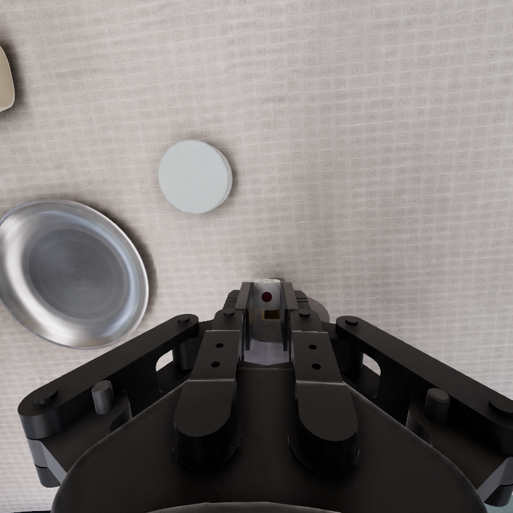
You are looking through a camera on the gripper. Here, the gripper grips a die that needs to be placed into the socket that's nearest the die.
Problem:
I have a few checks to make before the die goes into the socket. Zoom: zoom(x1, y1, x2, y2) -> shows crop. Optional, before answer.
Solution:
zoom(210, 260, 310, 360)
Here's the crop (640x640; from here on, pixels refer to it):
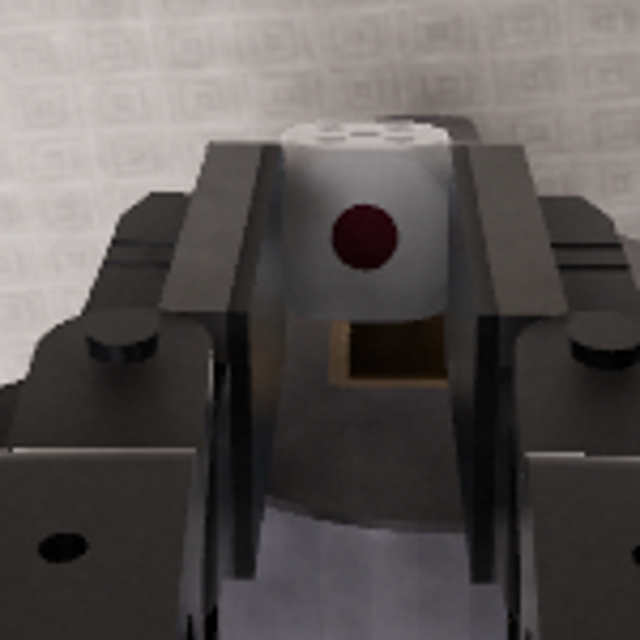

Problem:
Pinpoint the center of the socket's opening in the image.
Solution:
(435, 334)

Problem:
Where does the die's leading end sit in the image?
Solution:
(365, 301)

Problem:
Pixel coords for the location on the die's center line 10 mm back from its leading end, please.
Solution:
(365, 199)

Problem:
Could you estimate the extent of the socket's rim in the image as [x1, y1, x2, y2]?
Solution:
[341, 293, 534, 380]

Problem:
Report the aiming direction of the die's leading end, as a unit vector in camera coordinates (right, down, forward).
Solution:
[0.01, 1.00, 0.08]

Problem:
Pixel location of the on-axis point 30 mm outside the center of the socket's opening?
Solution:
(434, 59)

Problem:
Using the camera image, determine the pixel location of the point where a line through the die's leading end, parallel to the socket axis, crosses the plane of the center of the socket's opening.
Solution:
(366, 376)

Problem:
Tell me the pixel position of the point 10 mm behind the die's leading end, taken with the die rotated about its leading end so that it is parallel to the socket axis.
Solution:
(364, 206)

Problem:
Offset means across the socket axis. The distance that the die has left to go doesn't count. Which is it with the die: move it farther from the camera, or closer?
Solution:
Move it farther from the camera, 8.4 mm.

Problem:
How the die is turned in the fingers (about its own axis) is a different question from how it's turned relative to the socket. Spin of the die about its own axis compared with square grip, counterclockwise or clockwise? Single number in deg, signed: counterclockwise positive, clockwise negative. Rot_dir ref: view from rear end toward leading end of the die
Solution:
0

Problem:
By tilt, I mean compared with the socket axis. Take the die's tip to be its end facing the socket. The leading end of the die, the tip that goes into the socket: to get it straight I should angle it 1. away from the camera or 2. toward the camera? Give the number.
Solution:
1

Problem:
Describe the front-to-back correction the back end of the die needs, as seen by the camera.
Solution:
Leaning toward the camera

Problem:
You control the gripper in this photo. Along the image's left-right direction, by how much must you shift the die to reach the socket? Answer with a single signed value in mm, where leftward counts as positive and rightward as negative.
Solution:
-6.9 mm

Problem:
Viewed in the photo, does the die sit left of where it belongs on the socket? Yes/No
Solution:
Yes

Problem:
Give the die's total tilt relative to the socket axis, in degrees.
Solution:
12
